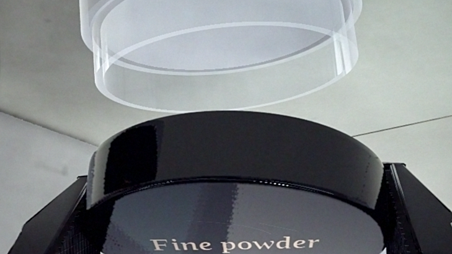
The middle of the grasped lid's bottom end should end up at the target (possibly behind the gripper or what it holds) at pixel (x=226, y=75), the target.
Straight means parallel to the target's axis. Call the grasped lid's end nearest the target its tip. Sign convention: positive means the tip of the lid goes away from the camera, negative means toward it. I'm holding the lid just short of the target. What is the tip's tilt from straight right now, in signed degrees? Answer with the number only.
14

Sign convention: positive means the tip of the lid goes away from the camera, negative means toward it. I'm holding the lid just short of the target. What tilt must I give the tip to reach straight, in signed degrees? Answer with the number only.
-14

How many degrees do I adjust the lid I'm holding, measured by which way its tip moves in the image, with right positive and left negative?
-7°

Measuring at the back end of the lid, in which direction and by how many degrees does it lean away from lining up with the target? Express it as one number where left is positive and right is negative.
+7°

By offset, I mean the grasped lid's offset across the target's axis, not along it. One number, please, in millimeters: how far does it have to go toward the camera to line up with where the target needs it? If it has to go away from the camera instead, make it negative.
+1.0 mm
